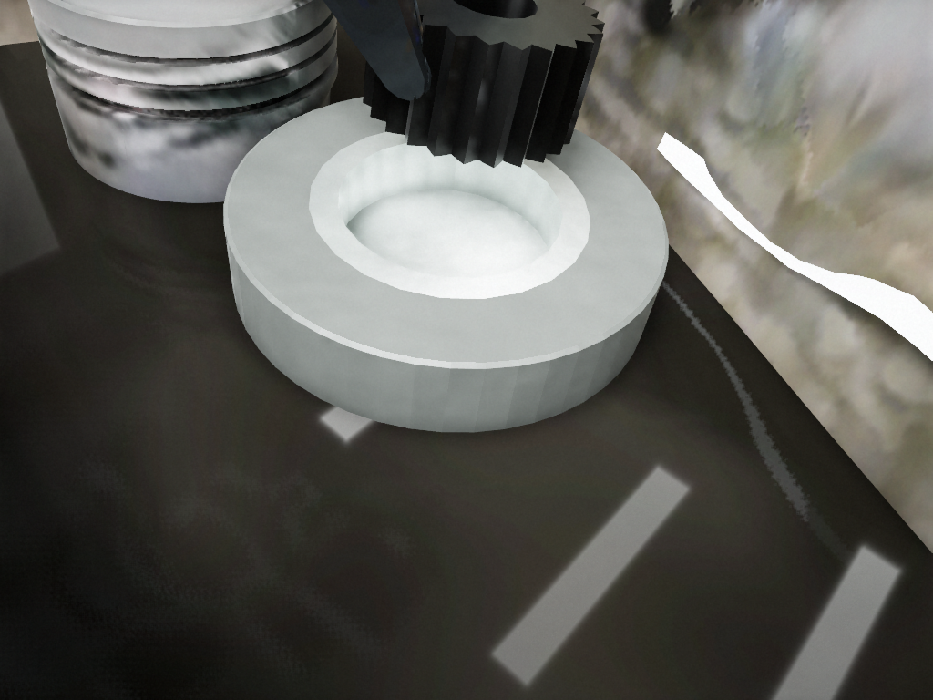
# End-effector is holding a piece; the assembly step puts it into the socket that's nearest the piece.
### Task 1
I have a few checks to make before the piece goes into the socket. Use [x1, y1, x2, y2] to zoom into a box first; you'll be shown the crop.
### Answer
[200, 0, 670, 470]
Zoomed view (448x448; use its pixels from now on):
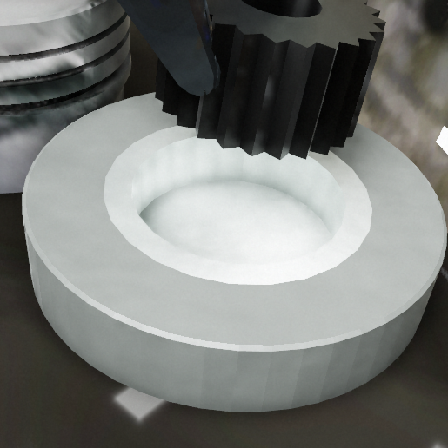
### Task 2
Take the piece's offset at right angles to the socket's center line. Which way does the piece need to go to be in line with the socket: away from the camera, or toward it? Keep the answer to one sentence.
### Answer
It needs to go toward the camera.
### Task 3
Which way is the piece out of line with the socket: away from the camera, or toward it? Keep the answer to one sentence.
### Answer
It is out of line away from the camera.
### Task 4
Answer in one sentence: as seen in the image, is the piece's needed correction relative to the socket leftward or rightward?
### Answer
Its needed correction is leftward.
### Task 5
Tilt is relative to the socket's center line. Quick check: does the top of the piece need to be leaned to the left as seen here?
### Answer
Yes.
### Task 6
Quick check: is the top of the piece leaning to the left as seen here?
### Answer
No.
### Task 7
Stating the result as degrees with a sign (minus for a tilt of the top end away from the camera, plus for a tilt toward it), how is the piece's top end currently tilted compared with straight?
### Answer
-4°
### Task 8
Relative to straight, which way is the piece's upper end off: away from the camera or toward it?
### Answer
Its upper end is off away from the camera.
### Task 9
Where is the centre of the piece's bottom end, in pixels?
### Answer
(256, 105)
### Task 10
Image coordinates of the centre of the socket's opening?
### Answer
(239, 193)
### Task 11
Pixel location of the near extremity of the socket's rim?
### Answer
(231, 263)
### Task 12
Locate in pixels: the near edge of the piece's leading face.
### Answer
(250, 156)
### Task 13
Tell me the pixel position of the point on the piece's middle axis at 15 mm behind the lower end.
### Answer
(271, 29)
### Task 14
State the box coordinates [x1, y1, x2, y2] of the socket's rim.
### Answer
[131, 133, 346, 264]
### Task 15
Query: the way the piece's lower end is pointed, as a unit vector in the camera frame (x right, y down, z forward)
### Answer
[-0.19, 0.72, 0.67]
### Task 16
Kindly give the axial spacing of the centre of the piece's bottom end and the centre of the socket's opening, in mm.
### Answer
16 mm
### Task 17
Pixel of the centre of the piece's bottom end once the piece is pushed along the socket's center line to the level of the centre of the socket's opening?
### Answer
(247, 173)
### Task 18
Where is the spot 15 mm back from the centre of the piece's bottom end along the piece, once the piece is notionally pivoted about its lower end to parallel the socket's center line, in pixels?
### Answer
(265, 30)
